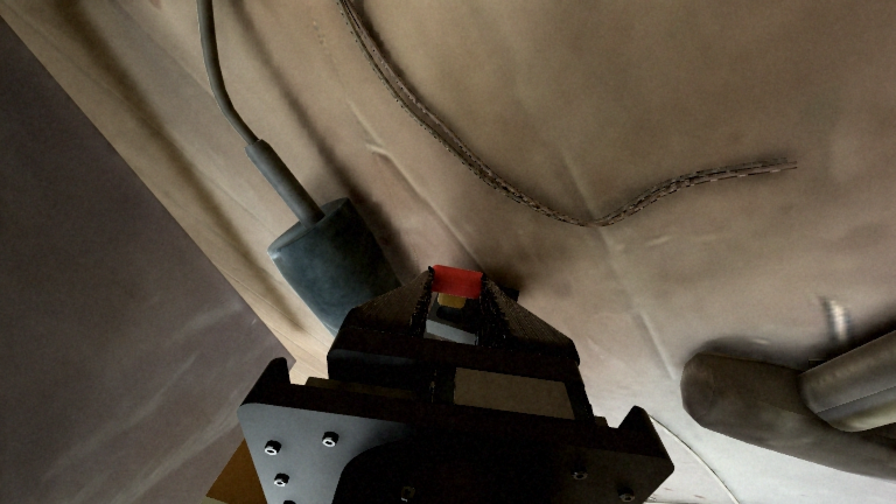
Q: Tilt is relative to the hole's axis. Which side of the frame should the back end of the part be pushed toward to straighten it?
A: Left
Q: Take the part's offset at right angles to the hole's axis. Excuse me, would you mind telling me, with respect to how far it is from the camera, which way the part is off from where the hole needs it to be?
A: Too far from the camera
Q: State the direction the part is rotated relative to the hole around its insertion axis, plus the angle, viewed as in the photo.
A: counterclockwise, 12°
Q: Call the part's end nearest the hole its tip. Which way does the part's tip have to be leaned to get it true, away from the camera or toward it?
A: Toward
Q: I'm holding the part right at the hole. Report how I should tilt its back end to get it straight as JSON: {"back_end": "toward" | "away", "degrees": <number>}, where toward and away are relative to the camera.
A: {"back_end": "away", "degrees": 5}
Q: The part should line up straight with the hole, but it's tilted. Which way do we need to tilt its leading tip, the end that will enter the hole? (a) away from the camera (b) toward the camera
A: b
